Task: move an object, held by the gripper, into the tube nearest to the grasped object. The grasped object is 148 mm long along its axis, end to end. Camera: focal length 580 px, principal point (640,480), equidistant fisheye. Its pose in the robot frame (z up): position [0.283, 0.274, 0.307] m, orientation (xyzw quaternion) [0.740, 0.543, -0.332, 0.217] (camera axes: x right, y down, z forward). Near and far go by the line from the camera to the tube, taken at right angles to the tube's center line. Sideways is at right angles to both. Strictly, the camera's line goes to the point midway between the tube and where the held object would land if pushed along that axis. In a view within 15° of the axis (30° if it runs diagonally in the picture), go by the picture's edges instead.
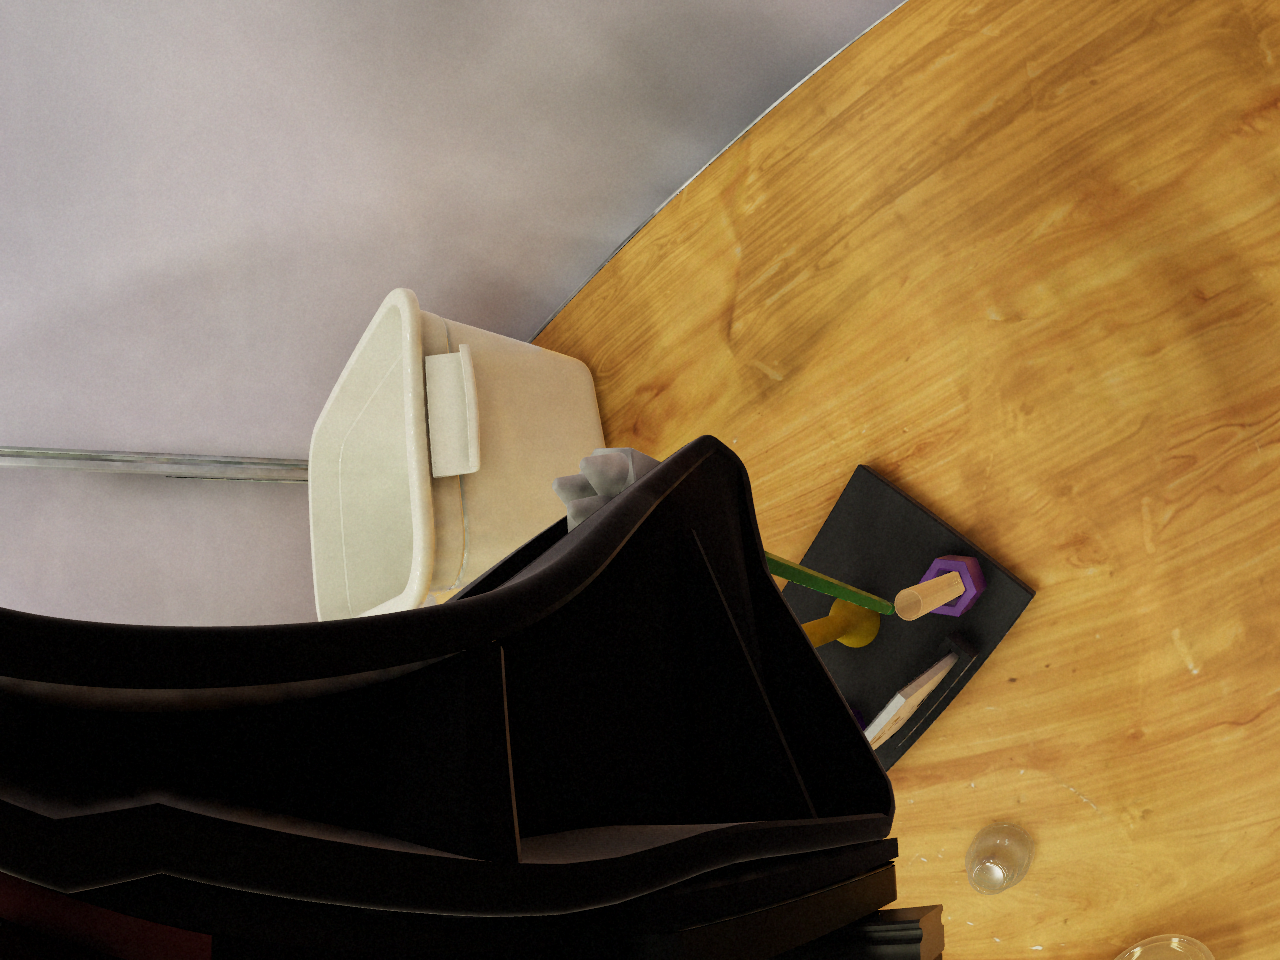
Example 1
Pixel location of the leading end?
(891,609)
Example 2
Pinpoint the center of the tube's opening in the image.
(908,604)
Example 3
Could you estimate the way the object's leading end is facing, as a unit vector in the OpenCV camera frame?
[0.71, 0.32, 0.63]
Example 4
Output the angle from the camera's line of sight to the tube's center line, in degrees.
22°
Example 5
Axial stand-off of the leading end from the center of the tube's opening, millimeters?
14.5 mm
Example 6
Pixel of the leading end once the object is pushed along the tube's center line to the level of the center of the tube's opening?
(905,603)
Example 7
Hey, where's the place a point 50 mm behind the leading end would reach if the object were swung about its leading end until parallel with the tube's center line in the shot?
(828,634)
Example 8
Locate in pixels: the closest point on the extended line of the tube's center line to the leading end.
(895,610)
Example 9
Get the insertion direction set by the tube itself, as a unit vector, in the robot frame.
[0.00, 0.00, -1.00]
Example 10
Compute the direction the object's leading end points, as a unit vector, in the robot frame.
[0.27, -0.06, -0.96]
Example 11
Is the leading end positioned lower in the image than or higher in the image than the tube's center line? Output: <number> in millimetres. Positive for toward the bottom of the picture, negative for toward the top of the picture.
-0.9
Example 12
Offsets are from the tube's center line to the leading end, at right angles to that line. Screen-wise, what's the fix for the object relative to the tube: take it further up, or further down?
Take it further down on the screen.
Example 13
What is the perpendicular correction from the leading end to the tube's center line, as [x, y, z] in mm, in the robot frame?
[0.7, 1.5, 0.0]
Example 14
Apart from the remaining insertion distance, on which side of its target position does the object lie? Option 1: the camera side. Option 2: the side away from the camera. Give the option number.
2
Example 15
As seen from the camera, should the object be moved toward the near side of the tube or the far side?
near
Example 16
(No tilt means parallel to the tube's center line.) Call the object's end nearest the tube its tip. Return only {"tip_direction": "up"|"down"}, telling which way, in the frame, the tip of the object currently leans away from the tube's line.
{"tip_direction": "down"}
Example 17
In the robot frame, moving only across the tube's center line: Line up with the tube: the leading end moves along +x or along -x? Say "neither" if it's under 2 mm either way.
neither
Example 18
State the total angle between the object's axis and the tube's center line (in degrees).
16°
